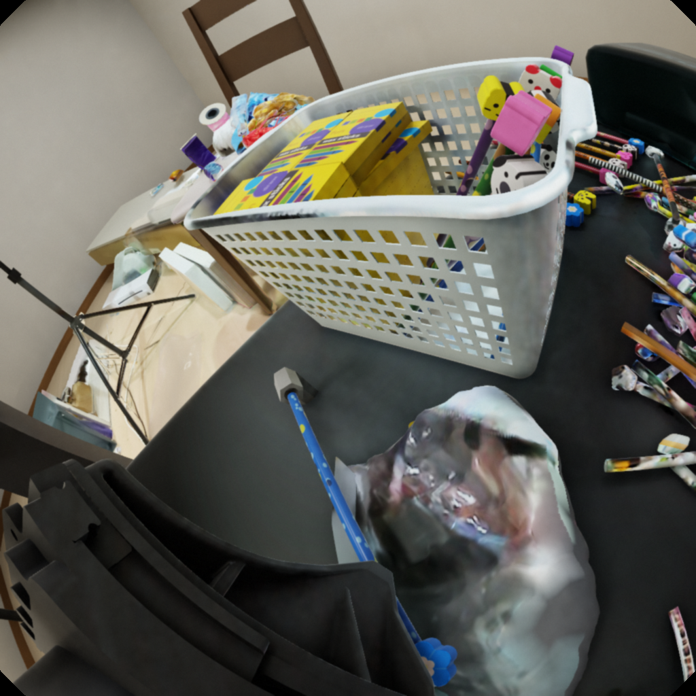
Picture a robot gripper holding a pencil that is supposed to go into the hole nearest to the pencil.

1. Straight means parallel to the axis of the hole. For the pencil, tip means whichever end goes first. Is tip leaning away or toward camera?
toward
